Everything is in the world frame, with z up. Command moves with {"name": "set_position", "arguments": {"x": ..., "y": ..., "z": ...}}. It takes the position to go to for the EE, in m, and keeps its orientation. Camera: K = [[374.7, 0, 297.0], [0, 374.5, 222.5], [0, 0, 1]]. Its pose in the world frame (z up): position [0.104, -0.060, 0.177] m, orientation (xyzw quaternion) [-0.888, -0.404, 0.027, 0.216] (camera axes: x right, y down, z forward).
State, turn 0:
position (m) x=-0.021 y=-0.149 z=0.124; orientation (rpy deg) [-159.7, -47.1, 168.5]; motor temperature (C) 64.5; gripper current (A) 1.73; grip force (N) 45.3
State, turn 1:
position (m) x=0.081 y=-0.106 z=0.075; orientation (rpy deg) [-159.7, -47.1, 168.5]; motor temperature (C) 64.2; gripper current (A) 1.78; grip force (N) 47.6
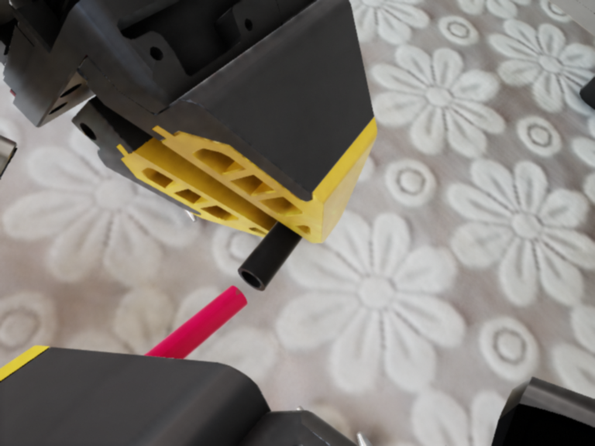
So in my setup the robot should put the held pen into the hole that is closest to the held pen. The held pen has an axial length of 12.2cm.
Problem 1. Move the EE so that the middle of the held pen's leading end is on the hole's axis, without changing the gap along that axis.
{"name": "set_position", "arguments": {"x": 0.081, "y": -0.106, "z": 0.075}}
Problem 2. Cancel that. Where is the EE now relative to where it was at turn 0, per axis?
x=0.102 y=0.043 z=-0.049
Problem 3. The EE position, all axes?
x=0.081 y=-0.106 z=0.075
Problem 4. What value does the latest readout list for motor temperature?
64.2 C
